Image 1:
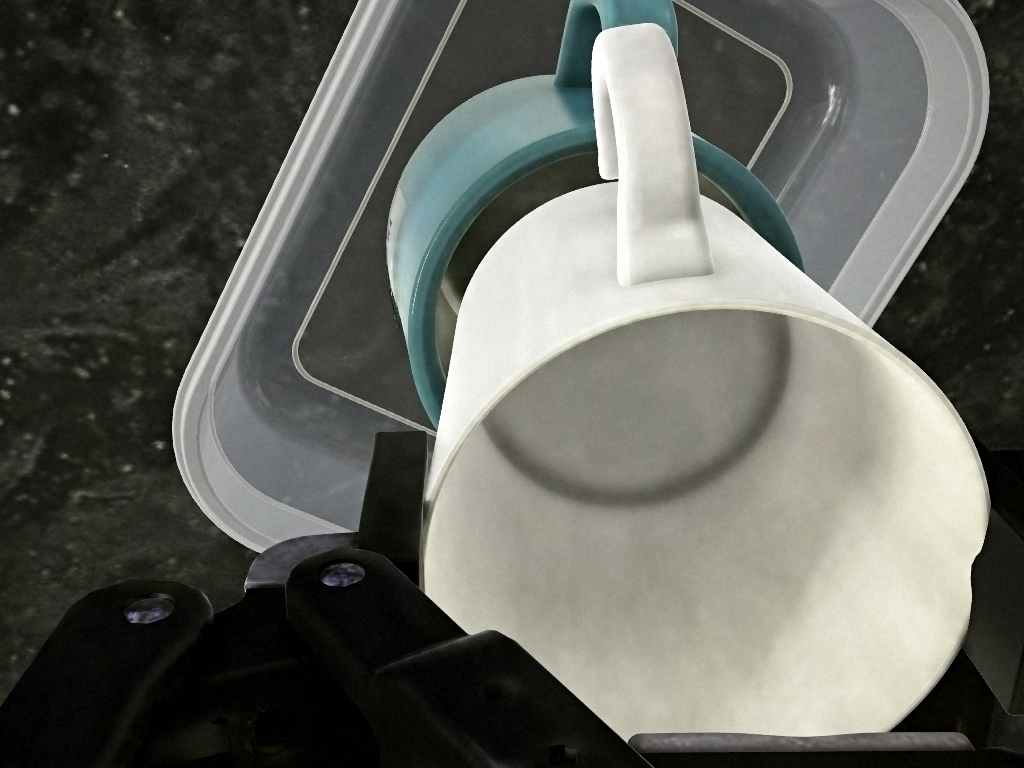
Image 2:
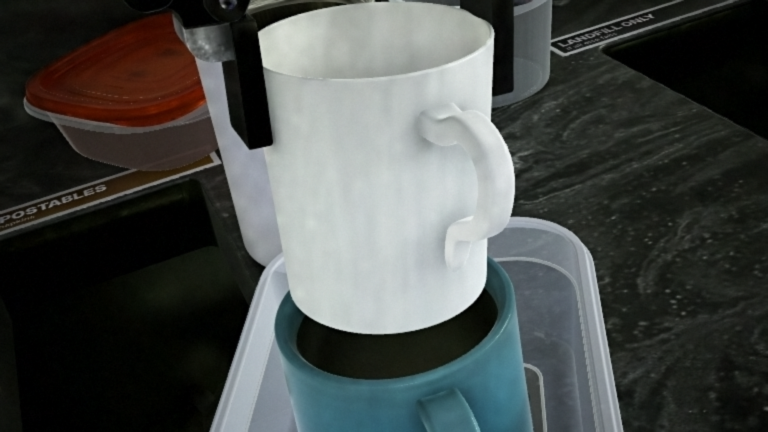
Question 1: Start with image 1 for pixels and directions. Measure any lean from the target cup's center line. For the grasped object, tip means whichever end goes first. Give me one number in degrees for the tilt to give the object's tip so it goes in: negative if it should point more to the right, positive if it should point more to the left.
+6°

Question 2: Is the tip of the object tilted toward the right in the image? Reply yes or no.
yes

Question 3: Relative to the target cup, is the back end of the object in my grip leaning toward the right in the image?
No
